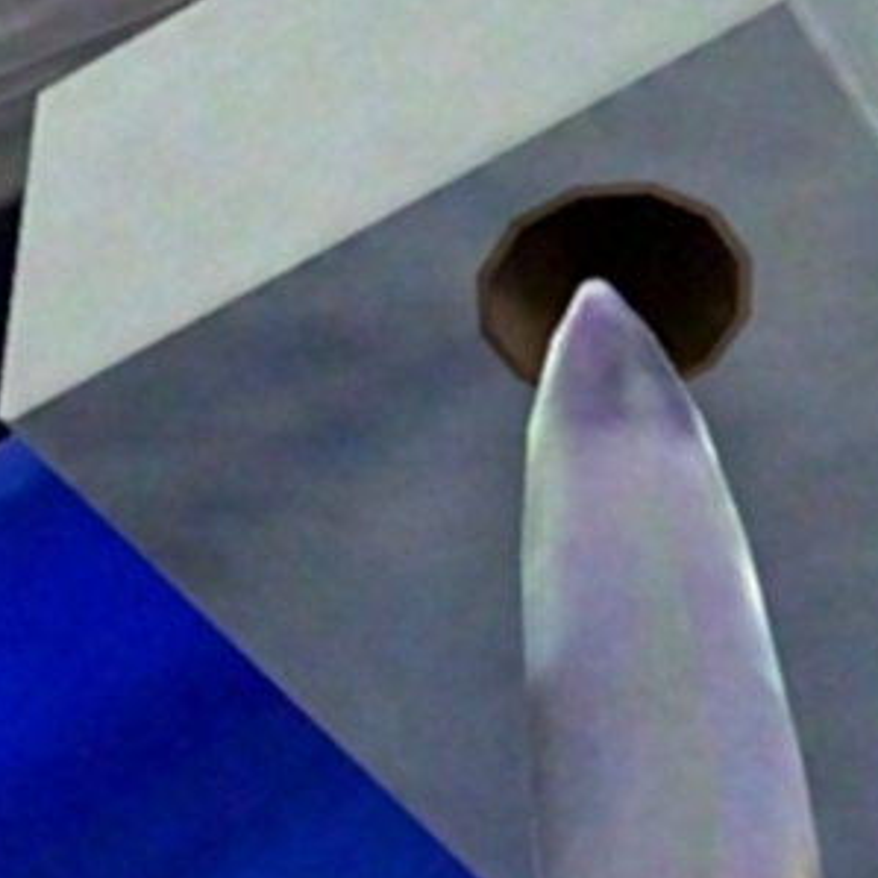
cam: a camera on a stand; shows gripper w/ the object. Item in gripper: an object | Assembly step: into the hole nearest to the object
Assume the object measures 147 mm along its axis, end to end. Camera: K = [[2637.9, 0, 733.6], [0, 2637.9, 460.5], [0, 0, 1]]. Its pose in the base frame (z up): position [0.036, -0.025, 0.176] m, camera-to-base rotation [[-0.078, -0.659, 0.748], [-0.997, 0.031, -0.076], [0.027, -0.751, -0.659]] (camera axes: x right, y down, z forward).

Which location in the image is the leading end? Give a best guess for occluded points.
[595, 292]
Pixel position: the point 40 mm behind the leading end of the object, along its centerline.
[659, 741]
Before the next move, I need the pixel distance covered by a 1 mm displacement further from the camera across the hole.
12.0
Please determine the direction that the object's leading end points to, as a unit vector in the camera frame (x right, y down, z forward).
[-0.12, -0.64, 0.76]
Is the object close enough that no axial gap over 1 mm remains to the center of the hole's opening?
no
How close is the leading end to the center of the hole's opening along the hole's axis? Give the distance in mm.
3.1 mm
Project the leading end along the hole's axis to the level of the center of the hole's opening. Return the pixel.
[590, 263]
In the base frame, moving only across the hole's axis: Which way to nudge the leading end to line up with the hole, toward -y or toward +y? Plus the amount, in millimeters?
-y, 1.6 mm
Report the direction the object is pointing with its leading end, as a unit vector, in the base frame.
[1.00, 0.05, -0.02]
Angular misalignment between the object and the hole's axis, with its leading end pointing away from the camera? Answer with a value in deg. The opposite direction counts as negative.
1.3
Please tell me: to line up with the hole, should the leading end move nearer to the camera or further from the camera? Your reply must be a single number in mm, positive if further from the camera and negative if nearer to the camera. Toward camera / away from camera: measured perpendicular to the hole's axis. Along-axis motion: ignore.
3.0
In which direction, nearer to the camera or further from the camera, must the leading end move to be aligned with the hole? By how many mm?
further, 3.0 mm
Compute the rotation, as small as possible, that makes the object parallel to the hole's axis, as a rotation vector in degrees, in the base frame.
[0, -1, 0]
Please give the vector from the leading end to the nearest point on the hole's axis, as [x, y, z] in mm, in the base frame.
[0.1, -1.6, -2.8]
